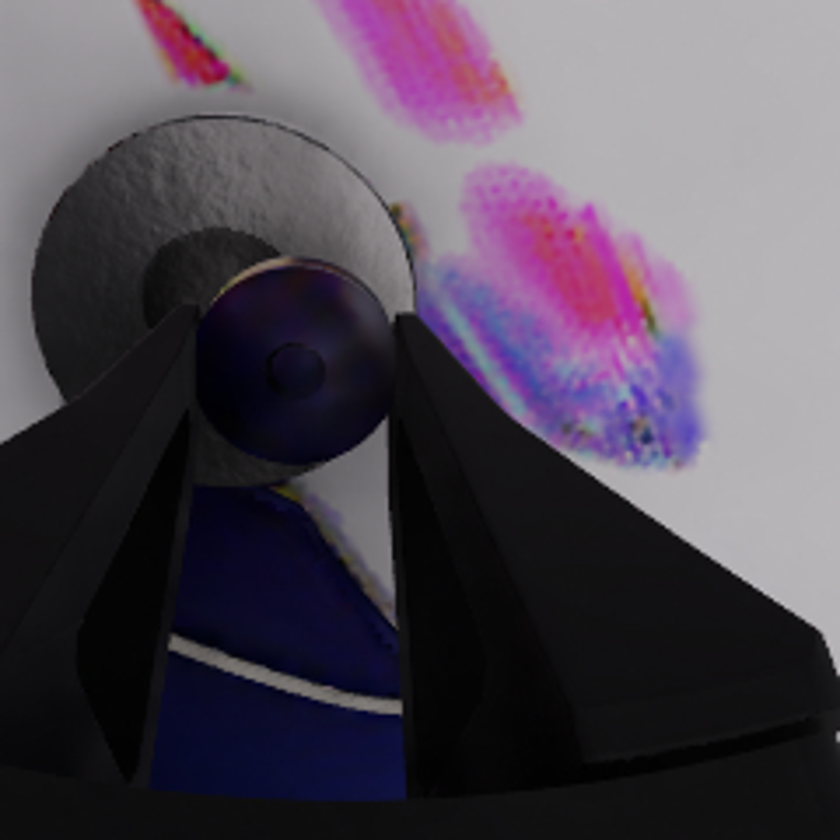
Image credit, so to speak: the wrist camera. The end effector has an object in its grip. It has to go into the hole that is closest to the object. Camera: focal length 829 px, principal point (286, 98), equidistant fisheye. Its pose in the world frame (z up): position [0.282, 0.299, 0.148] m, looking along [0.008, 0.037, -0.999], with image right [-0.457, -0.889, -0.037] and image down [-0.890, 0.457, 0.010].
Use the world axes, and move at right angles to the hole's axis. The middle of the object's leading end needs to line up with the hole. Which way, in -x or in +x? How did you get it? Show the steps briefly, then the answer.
Move right ≈ -12.8 mm, along [-0.66, -0.75, 0.00]
Move away from the camera ≈ 2.1 mm, along [-0.75, 0.66, 0.00]
x: -12.8 × -0.66 + 2.1 × -0.75 = 6.9 mm
=> +x
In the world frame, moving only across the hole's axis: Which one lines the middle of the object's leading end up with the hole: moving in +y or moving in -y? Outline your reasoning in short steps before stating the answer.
Move right ≈ -12.8 mm, along [-0.66, -0.75, 0.00]
Move away from the camera ≈ 2.1 mm, along [-0.75, 0.66, 0.00]
y: -12.8 × -0.75 + 2.1 × 0.66 = 11.0 mm
=> +y
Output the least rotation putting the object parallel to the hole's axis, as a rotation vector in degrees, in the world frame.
[-1, -2, 0]
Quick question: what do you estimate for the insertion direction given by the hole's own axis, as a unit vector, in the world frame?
[0.00, 0.00, -1.00]
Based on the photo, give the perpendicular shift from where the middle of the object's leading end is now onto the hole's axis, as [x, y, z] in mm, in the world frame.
[6.9, 11.0, 0.0]
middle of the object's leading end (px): (296, 349)
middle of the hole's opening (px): (219, 313)
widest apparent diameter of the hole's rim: 175 px
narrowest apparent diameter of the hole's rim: 164 px
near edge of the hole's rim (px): (239, 230)
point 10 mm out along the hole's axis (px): (211, 331)
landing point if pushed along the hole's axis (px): (299, 321)
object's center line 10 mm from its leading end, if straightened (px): (294, 372)
